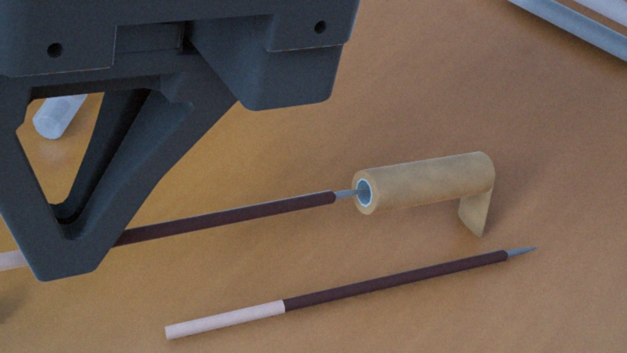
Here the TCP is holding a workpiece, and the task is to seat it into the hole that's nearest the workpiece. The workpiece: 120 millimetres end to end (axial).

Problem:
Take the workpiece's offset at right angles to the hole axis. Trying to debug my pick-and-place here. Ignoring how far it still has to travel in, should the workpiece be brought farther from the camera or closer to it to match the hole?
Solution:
Farther
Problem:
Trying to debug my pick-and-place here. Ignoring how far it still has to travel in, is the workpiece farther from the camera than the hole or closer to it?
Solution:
Closer
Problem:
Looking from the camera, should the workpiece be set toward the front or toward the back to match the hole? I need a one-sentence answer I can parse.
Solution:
It should be set toward the back.
